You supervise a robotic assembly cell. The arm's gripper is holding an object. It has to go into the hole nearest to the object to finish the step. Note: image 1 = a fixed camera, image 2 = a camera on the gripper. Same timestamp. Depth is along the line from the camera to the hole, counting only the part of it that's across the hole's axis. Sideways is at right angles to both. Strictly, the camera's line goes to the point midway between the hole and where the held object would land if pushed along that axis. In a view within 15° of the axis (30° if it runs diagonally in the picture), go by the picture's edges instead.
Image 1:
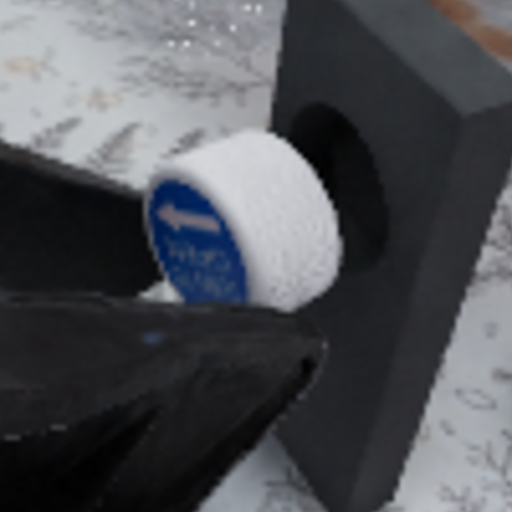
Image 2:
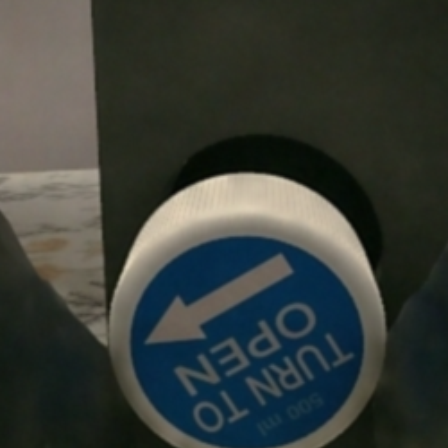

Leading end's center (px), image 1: x=279, y=213
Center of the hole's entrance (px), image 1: x=333, y=189
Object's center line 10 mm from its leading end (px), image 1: x=227, y=239
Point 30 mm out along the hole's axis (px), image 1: x=160, y=248
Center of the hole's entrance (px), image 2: x=262, y=249
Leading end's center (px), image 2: x=247, y=290
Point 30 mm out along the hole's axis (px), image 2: x=215, y=352
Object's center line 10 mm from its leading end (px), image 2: x=246, y=324
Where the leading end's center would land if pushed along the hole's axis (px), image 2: x=260, y=261
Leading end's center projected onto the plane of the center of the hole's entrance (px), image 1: x=331, y=195
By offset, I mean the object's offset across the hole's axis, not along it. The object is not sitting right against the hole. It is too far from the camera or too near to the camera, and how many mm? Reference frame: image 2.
Too far from the camera, by 1.8 mm.
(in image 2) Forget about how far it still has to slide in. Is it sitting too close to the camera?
No
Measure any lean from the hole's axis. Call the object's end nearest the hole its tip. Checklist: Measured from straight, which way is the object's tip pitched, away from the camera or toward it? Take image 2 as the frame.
The tip is pitched 5° away from the camera.
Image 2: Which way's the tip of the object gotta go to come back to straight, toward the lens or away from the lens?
Toward
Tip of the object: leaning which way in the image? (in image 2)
Left
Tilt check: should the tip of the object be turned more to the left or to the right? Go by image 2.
right
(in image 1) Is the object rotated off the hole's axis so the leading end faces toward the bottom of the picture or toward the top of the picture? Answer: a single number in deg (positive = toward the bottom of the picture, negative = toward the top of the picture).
-7
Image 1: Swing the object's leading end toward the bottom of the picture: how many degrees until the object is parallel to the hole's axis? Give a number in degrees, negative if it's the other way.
7
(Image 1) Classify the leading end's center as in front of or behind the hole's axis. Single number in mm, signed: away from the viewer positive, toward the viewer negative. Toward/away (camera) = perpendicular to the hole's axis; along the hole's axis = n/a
1.6
